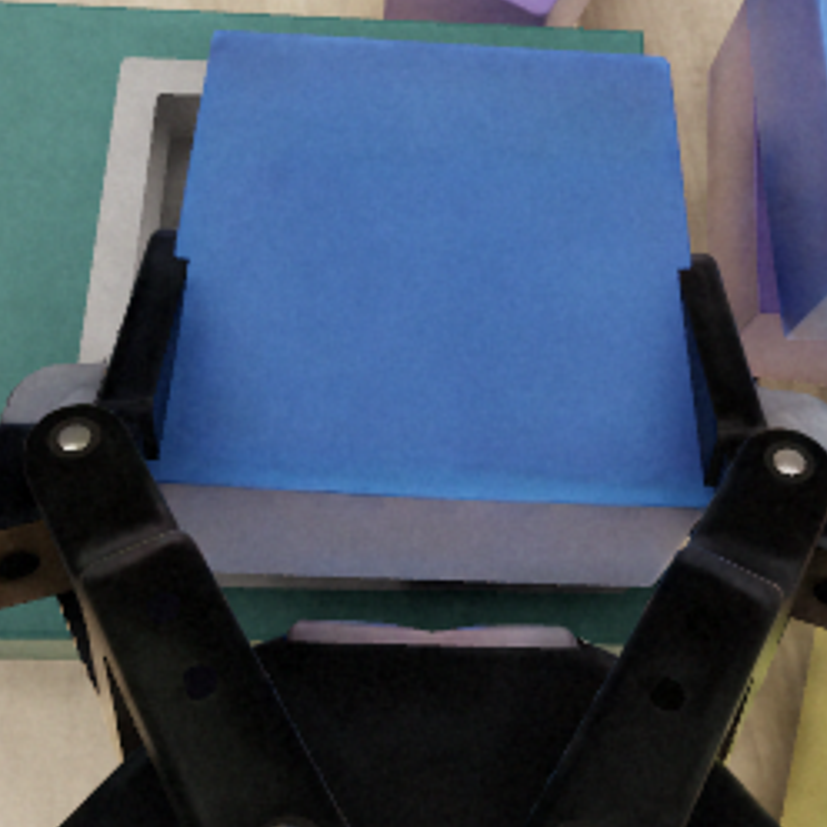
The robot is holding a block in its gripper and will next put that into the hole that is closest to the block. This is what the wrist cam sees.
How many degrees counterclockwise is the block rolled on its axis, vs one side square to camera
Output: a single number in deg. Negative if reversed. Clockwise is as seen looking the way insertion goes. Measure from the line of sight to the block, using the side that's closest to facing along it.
4
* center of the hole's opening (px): x=360, y=302
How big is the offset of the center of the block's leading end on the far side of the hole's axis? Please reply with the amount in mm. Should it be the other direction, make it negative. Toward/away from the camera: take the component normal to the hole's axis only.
-10.9
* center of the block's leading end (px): x=425, y=355
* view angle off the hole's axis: 20°
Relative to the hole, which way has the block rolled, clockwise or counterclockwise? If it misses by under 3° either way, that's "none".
none
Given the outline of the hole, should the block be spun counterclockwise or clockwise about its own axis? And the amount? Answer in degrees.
counterclockwise, 1°
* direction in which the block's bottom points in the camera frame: [-0.08, 0.57, 0.82]
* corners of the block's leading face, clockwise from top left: x=229, y=162, x=628, y=182, x=660, y=589, x=169, y=574
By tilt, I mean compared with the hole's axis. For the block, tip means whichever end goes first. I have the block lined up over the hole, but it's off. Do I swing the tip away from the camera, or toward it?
Away from the camera.
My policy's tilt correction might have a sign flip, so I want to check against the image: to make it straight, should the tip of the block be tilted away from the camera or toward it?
The tip should be tilted away from the camera.
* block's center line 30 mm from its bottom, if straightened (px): x=435, y=294
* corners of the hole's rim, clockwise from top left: x=156, y=91, x=576, y=108, x=593, y=545, x=100, y=537
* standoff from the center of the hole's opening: 6.6 mm
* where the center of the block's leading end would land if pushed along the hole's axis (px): x=423, y=367
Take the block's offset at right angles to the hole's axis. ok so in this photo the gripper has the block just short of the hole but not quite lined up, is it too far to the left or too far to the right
too far to the right
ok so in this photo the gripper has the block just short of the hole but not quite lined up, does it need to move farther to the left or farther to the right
farther to the left
